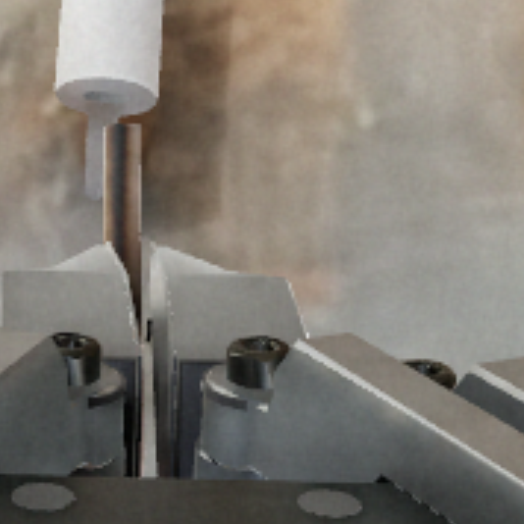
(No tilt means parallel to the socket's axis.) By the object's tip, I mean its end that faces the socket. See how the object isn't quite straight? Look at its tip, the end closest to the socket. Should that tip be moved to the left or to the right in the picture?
Right
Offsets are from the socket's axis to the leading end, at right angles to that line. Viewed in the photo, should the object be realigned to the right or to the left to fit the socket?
Left
